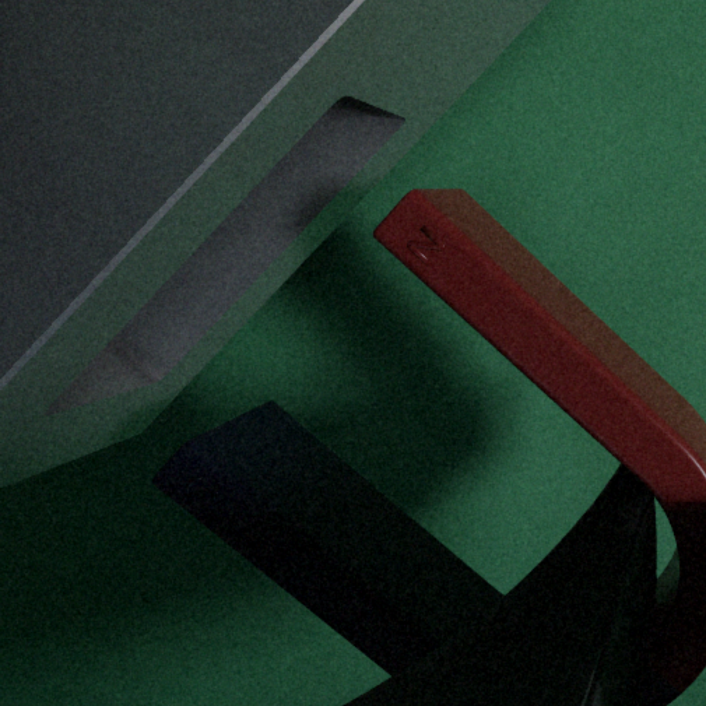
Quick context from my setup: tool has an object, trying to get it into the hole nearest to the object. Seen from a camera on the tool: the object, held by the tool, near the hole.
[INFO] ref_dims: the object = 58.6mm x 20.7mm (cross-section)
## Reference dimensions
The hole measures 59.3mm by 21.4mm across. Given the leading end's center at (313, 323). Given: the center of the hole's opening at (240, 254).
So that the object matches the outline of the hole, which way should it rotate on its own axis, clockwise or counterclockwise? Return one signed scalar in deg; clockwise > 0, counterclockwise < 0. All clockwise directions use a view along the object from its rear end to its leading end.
4

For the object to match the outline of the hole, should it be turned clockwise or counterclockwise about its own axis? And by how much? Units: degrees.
clockwise, 4°

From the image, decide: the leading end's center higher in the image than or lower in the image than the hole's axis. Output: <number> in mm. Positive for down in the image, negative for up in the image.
0.6

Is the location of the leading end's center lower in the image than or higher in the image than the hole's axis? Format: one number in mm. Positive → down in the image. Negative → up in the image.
0.6

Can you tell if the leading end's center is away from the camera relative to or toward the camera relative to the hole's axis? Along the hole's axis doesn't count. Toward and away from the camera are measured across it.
away

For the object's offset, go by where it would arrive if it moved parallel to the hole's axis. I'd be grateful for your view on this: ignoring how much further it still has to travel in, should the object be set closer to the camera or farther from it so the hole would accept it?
closer

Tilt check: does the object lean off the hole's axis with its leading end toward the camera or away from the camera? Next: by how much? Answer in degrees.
0°
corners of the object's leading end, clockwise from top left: (410, 186), (463, 187), (238, 430), (140, 480)
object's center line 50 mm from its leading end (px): (554, 534)
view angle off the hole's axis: 70°
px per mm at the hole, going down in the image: 7.6
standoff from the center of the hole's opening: 13.1 mm
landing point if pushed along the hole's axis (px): (245, 264)
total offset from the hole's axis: 4.0 mm
